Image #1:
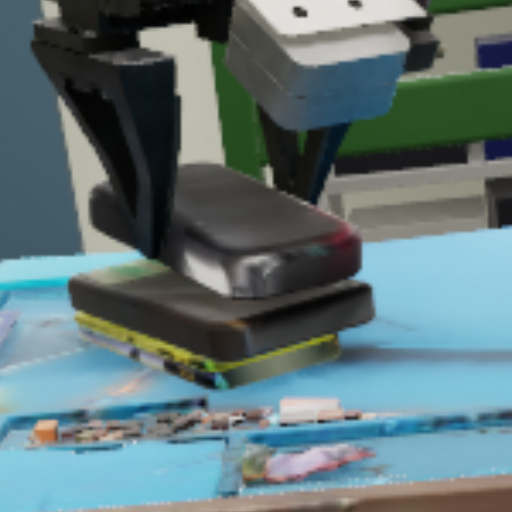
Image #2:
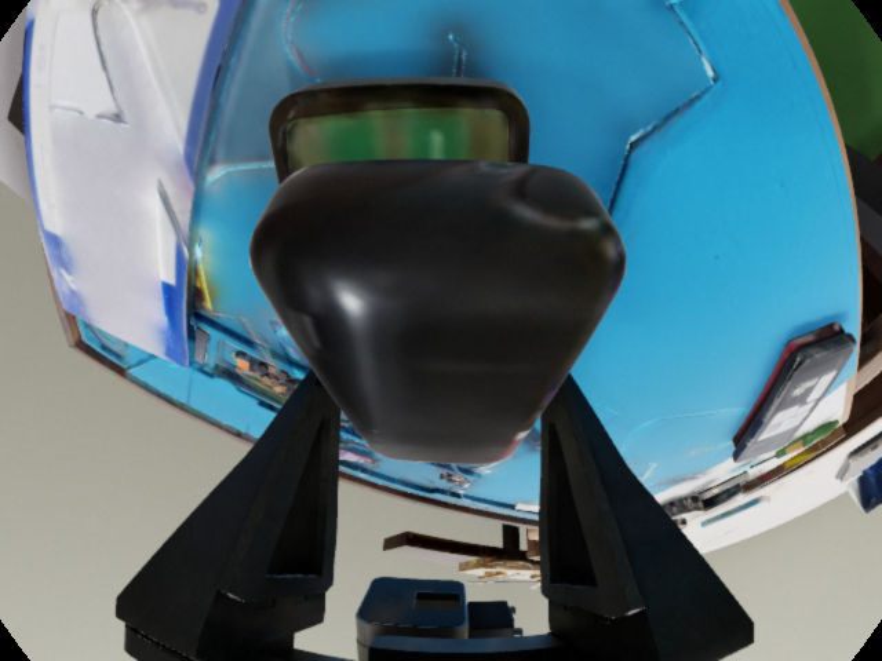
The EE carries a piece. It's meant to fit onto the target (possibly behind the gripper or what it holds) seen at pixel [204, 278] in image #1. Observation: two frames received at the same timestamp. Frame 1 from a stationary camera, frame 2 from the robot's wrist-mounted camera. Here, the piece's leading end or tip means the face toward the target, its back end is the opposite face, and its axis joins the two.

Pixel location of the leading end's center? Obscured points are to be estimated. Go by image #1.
(217, 246)
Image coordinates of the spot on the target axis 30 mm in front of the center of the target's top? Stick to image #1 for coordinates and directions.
(193, 198)
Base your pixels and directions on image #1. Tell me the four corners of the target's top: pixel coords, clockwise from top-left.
(60, 275), (192, 244), (375, 281), (221, 323)
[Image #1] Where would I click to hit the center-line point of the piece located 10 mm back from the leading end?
(216, 220)
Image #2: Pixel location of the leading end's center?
(433, 355)
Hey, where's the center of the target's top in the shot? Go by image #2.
(410, 327)
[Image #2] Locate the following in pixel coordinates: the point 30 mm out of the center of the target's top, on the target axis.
(398, 413)
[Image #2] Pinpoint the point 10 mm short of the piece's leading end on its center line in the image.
(431, 387)
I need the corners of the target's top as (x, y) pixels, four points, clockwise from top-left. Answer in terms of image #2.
(257, 110), (548, 98), (491, 436), (352, 430)
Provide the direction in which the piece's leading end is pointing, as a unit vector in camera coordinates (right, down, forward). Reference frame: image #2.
[0.03, -0.82, 0.58]
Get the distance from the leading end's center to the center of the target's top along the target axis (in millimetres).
10.7
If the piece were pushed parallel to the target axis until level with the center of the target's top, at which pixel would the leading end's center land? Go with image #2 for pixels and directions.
(435, 328)
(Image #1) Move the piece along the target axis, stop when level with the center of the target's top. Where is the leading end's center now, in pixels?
(221, 274)
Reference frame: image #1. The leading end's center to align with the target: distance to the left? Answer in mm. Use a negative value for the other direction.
+6.5
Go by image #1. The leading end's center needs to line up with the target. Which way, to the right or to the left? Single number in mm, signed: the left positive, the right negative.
+6.5
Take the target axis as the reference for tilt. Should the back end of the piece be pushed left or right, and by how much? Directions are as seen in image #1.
Left, 5°
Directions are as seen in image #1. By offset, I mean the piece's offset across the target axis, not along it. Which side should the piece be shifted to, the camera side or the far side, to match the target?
The camera side, 3.5 mm.
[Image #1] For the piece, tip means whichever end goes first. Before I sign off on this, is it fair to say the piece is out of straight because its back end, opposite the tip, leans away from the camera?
No
